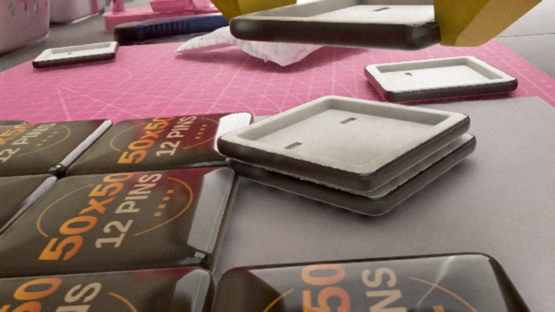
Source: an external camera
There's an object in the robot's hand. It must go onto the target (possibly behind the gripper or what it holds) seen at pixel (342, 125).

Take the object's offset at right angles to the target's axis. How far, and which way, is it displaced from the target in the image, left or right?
9.8 mm right
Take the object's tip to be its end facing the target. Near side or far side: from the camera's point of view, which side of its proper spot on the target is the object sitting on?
Near side
